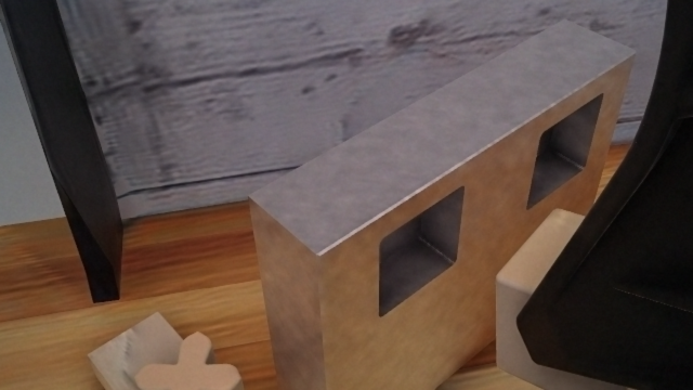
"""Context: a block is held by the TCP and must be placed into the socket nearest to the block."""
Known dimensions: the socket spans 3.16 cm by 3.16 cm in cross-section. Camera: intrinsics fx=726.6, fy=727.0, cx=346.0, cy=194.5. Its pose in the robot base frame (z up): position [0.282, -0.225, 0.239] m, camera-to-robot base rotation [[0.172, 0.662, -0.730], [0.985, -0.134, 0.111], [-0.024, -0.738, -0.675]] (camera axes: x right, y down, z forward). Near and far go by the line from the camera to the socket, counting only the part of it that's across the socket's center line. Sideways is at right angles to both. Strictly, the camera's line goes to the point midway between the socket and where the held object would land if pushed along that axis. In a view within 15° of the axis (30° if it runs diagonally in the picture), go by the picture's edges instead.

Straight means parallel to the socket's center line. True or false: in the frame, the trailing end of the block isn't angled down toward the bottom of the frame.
True

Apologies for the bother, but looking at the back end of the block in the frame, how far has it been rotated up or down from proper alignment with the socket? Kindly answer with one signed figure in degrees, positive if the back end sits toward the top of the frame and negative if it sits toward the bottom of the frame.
+14.6°

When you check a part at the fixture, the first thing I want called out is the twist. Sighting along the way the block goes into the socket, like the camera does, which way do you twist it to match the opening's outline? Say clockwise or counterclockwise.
counterclockwise

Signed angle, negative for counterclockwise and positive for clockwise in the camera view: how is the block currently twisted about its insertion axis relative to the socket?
2.3°

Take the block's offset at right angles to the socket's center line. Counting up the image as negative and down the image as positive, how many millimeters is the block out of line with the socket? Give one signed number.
-8.7 mm

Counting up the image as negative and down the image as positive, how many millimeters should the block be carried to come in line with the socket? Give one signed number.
+8.7 mm

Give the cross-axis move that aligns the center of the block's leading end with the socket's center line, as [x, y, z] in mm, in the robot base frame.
[1.6, -2.7, -10.5]

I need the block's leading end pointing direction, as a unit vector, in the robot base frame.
[-0.73, -0.66, -0.17]

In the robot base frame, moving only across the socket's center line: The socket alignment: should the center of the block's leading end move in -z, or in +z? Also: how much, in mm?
-z, 10.5 mm

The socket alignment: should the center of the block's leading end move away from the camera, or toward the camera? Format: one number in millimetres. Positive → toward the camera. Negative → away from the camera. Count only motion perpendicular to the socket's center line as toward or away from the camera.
-6.6

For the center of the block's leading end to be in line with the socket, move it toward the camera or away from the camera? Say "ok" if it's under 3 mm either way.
Away

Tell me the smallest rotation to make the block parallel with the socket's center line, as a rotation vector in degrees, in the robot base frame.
[-5, 8, -11]

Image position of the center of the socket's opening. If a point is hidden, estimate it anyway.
(421, 252)

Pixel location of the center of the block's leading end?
(524, 286)

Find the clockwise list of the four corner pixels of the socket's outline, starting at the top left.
(379, 240), (465, 183), (456, 262), (378, 319)

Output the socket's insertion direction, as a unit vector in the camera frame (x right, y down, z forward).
[-0.66, -0.50, 0.57]

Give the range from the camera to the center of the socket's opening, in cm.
20.0 cm

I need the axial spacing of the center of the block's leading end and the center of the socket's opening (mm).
31.3 mm

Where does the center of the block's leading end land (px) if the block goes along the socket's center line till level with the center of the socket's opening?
(431, 219)
